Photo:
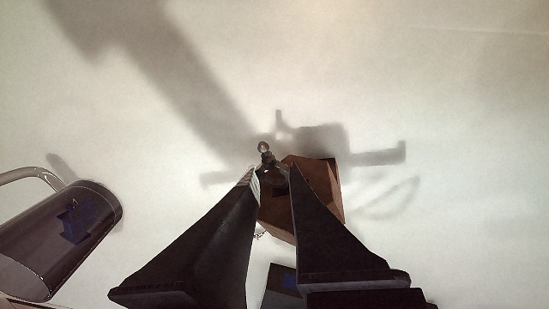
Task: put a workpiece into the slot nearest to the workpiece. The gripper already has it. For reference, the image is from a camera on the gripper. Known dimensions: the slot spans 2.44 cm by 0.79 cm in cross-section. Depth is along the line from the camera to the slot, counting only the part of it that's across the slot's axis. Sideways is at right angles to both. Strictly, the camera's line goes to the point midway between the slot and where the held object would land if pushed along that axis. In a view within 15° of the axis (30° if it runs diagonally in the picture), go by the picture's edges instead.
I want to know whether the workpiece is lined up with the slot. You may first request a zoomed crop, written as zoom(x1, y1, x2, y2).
zoom(200, 130, 330, 260)
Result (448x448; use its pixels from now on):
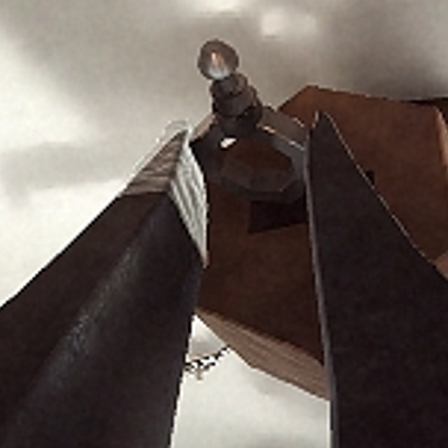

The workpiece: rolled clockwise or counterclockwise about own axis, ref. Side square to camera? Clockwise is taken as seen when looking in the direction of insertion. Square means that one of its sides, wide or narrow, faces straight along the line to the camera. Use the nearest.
clockwise

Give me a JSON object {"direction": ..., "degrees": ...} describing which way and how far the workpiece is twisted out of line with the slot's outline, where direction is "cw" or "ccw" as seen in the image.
{"direction": "cw", "degrees": 13}

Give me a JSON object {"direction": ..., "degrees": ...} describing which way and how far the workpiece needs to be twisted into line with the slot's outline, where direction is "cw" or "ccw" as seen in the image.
{"direction": "ccw", "degrees": 13}

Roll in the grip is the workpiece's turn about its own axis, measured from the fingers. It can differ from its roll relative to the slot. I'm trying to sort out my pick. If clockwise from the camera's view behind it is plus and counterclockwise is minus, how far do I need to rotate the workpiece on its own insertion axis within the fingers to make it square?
-13°

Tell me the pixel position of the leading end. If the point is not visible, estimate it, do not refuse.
(272, 191)

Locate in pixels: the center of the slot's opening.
(310, 202)

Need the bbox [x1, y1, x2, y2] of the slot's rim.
[248, 169, 376, 235]

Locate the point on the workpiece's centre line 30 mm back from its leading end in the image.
(224, 76)

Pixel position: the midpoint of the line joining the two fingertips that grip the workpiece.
(254, 138)

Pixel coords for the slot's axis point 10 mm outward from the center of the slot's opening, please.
(288, 172)

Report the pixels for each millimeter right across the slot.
5.5

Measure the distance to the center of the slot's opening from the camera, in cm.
15.1 cm

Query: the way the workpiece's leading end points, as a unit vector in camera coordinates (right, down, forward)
[0.26, 0.67, 0.70]

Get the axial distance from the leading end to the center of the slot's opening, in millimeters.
7.3 mm

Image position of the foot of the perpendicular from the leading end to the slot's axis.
(294, 180)

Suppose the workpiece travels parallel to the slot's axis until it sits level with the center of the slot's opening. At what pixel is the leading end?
(288, 212)

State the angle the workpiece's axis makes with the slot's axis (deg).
10°
